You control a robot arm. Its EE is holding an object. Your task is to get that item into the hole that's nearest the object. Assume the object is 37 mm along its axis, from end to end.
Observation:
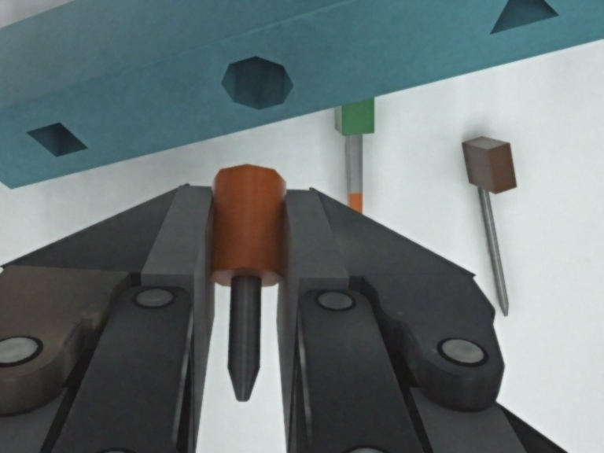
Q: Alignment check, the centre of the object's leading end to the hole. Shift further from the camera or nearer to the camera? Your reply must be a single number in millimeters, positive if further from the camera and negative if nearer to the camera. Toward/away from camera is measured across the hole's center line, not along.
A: 5.3
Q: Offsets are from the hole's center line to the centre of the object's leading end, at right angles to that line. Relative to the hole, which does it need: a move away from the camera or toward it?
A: away
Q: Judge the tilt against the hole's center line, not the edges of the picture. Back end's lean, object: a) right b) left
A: a
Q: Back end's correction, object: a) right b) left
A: b
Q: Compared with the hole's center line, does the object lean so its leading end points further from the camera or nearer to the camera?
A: nearer
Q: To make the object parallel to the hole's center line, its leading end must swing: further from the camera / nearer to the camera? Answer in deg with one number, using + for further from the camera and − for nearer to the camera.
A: 10
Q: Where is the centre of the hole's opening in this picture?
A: [257, 84]
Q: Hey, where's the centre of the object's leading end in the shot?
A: [249, 180]
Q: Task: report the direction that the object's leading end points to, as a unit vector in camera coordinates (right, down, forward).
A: [-0.01, -0.93, 0.36]
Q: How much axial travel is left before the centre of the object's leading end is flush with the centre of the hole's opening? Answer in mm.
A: 28.6 mm
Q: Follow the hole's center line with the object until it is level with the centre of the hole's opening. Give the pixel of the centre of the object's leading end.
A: [258, 65]
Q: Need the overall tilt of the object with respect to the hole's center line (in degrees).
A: 10
